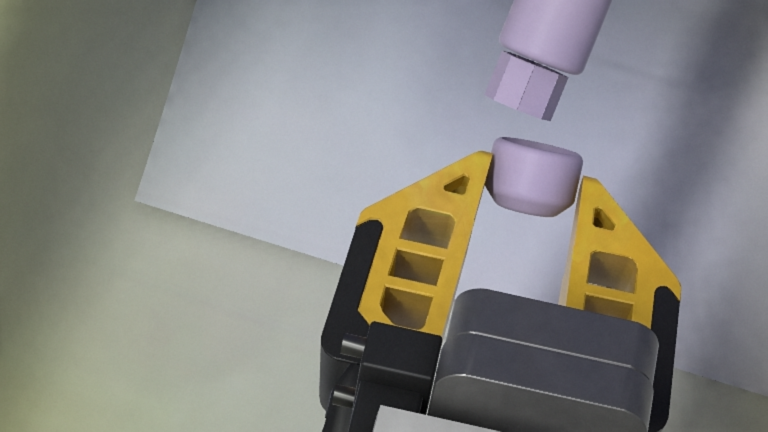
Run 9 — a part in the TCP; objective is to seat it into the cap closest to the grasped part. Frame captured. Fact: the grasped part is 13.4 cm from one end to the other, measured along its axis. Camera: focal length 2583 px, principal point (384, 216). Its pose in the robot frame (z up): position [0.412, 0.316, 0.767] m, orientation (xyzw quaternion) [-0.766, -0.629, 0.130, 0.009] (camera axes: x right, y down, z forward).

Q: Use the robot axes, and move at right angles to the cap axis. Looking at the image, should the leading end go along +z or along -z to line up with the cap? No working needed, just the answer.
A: +z
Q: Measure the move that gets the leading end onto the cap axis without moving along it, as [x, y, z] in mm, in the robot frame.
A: [5.2, 6.8, 6.6]
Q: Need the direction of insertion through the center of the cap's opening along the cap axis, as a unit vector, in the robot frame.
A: [0.87, -0.42, -0.25]
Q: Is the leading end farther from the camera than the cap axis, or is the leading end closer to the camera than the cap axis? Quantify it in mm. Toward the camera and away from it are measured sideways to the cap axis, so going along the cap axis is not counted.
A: Can't tell exactly from this view: somewhere between 6.0 mm farther and 19.0 mm farther. A closer look or another angle would help.
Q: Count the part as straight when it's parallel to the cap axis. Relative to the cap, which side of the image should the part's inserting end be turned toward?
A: Right
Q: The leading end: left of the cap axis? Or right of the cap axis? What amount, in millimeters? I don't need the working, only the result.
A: Left, 7.0 mm
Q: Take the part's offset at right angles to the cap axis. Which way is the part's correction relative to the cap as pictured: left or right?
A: Right
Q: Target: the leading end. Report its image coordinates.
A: (517, 108)
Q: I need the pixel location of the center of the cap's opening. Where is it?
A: (539, 146)
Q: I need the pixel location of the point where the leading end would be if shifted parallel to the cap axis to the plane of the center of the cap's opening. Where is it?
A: (511, 137)
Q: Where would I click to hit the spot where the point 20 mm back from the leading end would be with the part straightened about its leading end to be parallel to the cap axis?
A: (535, 25)
